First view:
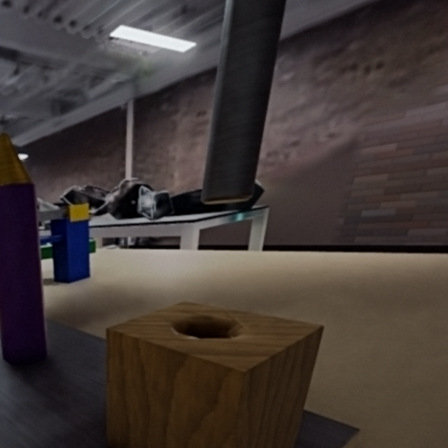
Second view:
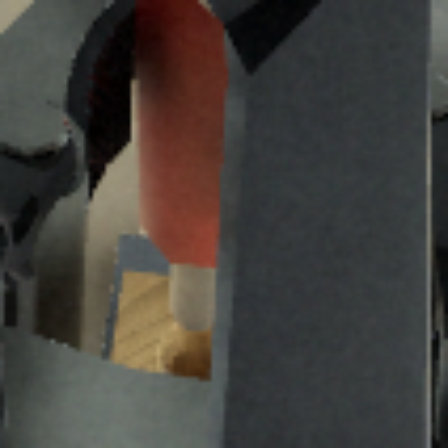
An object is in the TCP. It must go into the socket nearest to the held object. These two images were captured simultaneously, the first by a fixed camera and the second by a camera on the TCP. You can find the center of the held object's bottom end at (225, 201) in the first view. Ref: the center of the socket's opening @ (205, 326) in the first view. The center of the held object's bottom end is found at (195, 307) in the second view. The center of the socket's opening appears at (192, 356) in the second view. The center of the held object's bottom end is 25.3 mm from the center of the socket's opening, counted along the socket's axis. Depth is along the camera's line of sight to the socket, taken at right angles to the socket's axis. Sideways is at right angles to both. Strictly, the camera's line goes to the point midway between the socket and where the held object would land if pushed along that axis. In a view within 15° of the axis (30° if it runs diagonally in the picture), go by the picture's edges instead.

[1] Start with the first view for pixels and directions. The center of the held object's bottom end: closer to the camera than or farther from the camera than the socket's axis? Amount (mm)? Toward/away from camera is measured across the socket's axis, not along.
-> farther, 3 mm
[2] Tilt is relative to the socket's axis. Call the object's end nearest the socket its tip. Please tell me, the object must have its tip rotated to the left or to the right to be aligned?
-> To the right.
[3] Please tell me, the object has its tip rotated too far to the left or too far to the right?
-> Too far to the left.
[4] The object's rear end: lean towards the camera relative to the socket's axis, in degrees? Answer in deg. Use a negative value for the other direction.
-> -5.0
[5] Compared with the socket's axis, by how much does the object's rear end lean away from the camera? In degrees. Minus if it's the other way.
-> 5.0
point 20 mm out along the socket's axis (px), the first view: (216, 231)
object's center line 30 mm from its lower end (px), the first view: (254, 9)
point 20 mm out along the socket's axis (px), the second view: (193, 306)
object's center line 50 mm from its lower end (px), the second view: (201, 181)
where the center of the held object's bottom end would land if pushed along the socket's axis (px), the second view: (193, 372)
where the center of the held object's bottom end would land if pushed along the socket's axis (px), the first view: (210, 323)
